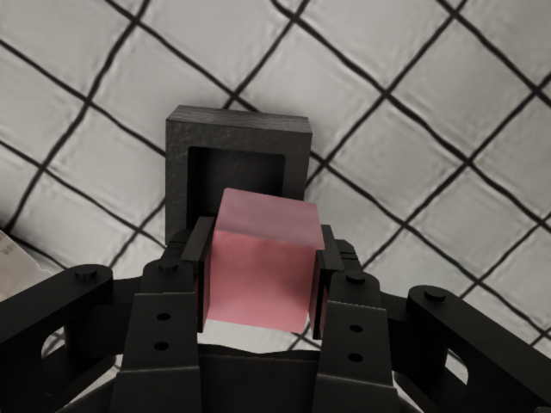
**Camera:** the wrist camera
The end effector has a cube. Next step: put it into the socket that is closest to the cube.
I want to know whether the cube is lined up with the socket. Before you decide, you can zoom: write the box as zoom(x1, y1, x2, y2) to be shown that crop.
zoom(130, 70, 370, 310)
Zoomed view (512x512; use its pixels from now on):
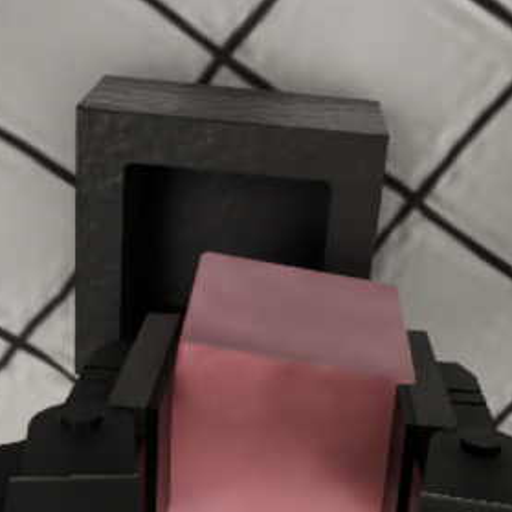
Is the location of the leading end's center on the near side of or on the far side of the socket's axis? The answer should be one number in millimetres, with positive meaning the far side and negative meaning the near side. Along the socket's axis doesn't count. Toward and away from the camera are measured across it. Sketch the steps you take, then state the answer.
Leading end at (284,351), socket at (222,266)
Gap along the axis ≈ 13.3 mm
Pushed straight in, it lands at (285,318)
Its miss has a component of 44.8 px to the far side
Scale that way ≈ 5.1 px/mm
Offset = 44.8 / 5.1 = 8.8 mm
=> 8.8
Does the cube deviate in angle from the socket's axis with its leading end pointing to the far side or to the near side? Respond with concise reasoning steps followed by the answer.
Leading end at (284,351)
30 mm back along its center line: (279,450)
If it were straight, that would be at (280,445)
The difference has a component of 5.3 px to the far side
At about 6.02 px/mm, that's 5.3 / 6.02 = 0.9 mm
Its rear end leans asin(0.9 / 30) = 2° that way, so its leading end points to the near side
=> near side
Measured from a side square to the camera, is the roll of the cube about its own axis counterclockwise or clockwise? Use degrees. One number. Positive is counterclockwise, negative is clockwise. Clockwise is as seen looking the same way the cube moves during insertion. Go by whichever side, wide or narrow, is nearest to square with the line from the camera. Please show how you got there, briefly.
Across its leading end, its midline runs from (188,334) to (378,367)
Square to the camera, that would run from (187,346) to (380,355)
So it's rolled about 8° clockwise
=> -8
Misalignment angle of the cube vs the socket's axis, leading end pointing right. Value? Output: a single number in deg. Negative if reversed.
0
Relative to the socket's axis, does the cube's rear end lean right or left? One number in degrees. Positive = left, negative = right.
0
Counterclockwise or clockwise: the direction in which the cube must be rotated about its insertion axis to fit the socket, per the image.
counterclockwise
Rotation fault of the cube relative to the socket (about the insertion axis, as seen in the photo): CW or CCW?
CW
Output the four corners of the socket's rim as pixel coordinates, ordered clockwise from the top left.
(123,162), (332,181), (313,361), (119,345)
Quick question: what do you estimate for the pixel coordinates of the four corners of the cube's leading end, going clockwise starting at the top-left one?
(202,248), (399,283), (359,444), (175,414)
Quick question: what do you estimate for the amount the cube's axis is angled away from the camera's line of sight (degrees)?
28
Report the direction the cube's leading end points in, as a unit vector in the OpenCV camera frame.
[0.00, -0.42, 0.91]
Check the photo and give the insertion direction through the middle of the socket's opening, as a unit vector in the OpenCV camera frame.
[-0.01, -0.39, 0.92]
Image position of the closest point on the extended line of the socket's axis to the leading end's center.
(216,295)
